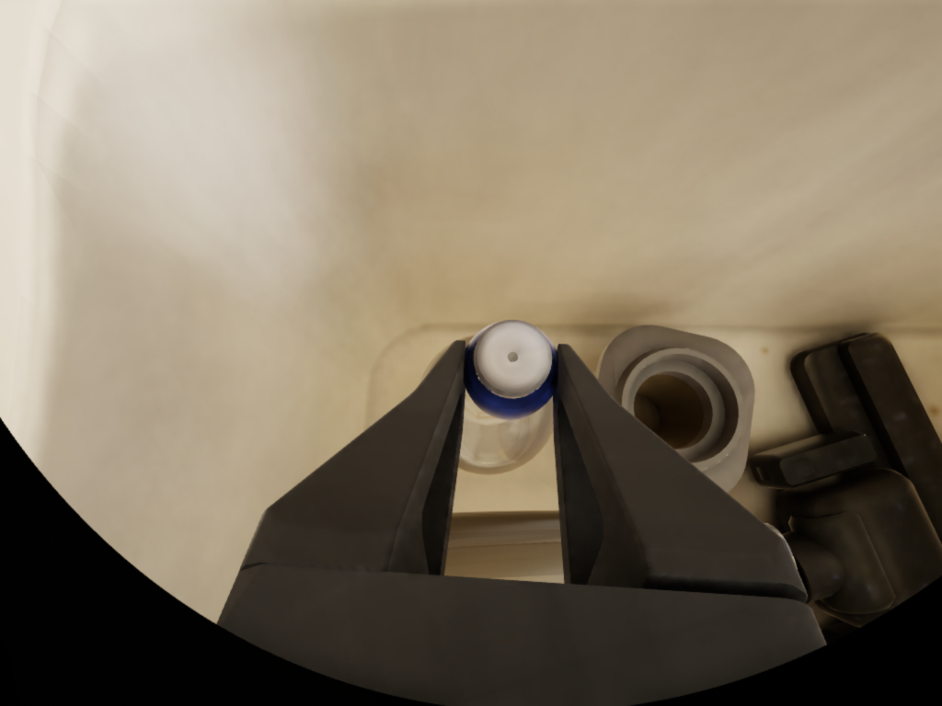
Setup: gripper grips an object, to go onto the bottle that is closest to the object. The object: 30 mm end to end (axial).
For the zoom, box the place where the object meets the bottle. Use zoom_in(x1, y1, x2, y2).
zoom_in(400, 270, 600, 470)
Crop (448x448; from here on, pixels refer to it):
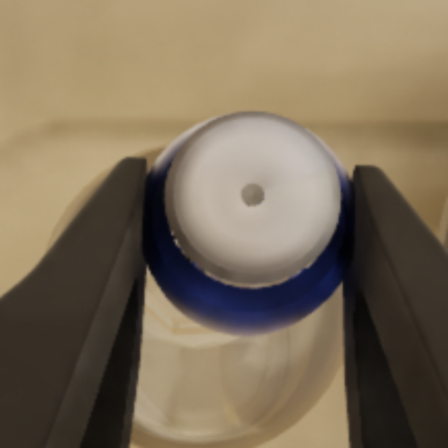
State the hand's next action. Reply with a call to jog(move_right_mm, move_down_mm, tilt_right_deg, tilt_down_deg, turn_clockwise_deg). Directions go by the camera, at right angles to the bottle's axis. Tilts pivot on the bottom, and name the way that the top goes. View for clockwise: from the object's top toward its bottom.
jog(-6.1, 1.6, 2, -2, 0)
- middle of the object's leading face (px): [245, 234]
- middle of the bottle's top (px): [198, 252]
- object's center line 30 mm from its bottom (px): [252, 194]
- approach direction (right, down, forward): [0.03, 0.21, 0.98]
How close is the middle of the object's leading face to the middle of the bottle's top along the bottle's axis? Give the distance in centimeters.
Unclear when looking along the axis: probably 0.20 to 1.80 cm. A look from the side would settle it.
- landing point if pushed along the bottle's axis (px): [243, 241]
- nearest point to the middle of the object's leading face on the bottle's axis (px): [198, 247]
